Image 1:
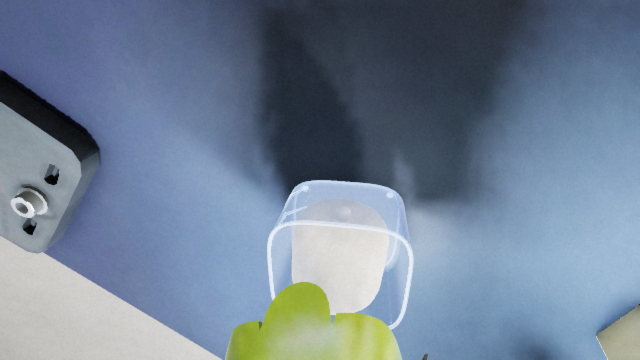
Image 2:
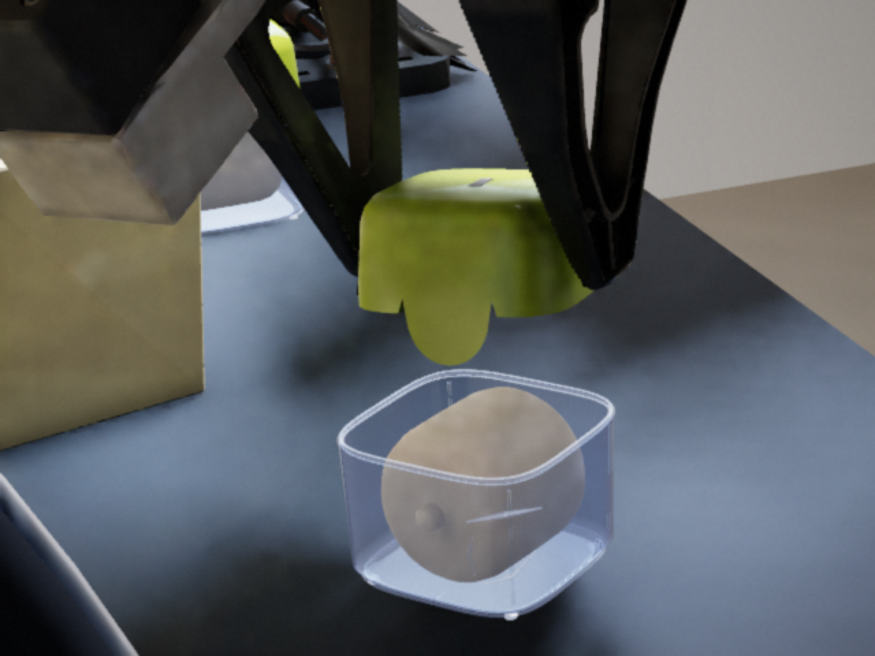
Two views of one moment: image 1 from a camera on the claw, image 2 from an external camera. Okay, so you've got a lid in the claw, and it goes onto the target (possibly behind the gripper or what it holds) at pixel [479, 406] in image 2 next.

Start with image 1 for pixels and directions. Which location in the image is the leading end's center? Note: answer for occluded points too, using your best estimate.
[325, 330]

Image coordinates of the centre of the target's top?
[333, 289]

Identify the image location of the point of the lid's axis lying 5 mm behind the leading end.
[324, 346]

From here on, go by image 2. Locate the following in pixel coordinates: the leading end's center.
[485, 338]

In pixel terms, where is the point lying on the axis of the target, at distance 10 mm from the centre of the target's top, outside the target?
[476, 359]

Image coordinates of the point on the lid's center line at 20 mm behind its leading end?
[482, 237]

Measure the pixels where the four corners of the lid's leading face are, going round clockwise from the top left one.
[426, 364], [498, 313], [539, 315], [471, 366]

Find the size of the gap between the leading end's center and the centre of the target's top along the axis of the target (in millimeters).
13.6

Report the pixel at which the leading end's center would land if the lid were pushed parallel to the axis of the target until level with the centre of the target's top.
[489, 403]

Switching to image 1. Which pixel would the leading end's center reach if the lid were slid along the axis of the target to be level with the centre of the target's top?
[330, 294]

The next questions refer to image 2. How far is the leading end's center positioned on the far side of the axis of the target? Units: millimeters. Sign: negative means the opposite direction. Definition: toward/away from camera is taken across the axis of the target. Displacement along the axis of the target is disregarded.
1.6

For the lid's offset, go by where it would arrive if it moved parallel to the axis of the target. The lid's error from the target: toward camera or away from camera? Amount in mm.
Away from camera, 1.6 mm.

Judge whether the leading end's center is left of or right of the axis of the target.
Right

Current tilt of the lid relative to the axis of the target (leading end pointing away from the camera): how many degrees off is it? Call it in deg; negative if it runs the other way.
-9.3

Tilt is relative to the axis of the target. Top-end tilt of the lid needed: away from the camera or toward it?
The top end needs tilting 9.3° toward the camera.

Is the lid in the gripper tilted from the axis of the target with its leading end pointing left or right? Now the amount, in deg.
1.4 degrees left

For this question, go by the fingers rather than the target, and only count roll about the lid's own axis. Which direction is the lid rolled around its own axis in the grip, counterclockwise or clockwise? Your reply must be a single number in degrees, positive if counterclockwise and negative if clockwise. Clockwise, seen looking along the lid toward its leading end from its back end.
15.2
